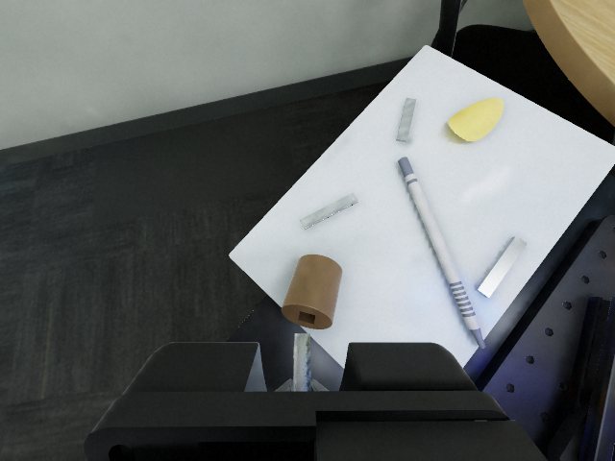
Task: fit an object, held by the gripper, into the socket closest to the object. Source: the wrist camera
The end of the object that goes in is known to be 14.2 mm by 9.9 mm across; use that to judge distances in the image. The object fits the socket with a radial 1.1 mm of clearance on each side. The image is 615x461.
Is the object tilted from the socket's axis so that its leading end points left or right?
left
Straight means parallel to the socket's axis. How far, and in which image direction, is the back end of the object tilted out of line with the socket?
15° to the right
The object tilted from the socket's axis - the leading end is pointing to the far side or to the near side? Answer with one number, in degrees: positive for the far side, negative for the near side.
6
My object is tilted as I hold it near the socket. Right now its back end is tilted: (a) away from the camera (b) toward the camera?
b
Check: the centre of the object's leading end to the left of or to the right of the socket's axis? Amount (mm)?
1 mm right
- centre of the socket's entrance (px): (306, 317)
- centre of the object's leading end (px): (301, 337)
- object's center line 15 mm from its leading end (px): (301, 362)
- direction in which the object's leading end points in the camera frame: [-0.01, -0.70, 0.71]
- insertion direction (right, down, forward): [0.25, -0.72, 0.64]
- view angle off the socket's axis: 68°
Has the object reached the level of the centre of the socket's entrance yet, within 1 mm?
no
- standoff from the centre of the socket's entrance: 15 mm
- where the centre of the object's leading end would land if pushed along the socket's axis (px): (307, 316)
